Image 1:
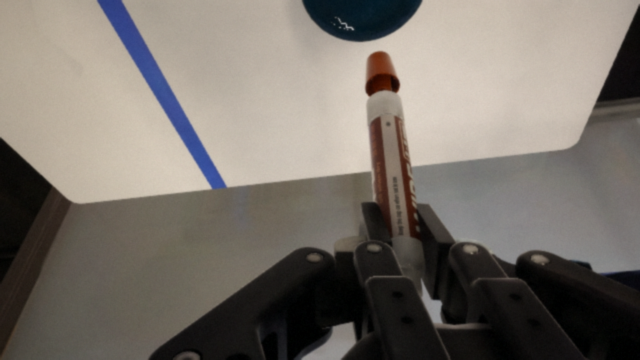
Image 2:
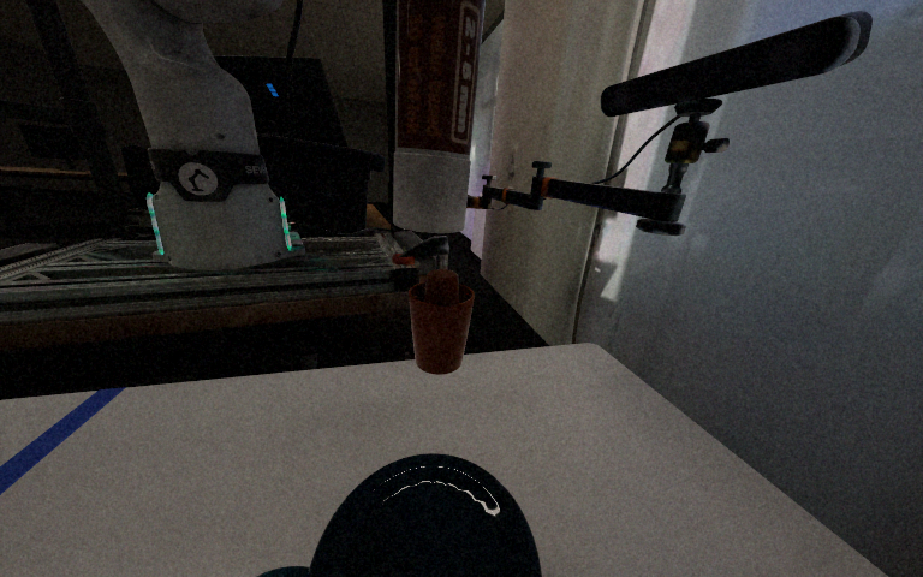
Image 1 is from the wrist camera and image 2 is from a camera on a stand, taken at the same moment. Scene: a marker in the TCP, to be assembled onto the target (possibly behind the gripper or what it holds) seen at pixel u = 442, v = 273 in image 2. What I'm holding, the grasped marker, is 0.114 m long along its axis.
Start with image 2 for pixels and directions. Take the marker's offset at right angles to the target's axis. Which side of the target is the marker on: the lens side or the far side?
the lens side
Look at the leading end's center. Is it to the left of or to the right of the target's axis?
left
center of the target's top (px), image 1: (383, 93)
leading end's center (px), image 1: (383, 104)
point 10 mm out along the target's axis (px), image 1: (385, 106)
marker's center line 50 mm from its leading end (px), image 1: (392, 182)
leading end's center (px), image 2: (429, 226)
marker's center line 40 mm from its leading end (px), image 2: (440, 29)
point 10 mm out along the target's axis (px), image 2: (444, 237)
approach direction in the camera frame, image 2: [-0.06, 0.93, 0.36]
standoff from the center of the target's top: 13.1 mm
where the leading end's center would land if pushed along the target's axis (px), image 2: (428, 274)
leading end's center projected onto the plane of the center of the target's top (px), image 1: (381, 87)
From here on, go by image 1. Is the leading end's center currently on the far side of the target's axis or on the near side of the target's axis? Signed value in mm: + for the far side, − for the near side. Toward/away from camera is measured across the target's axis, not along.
-4.3
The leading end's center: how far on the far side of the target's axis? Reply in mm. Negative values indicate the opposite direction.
-4.3
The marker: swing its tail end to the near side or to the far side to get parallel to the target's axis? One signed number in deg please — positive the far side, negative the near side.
-2
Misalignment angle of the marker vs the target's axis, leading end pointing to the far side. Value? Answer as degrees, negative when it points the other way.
-2
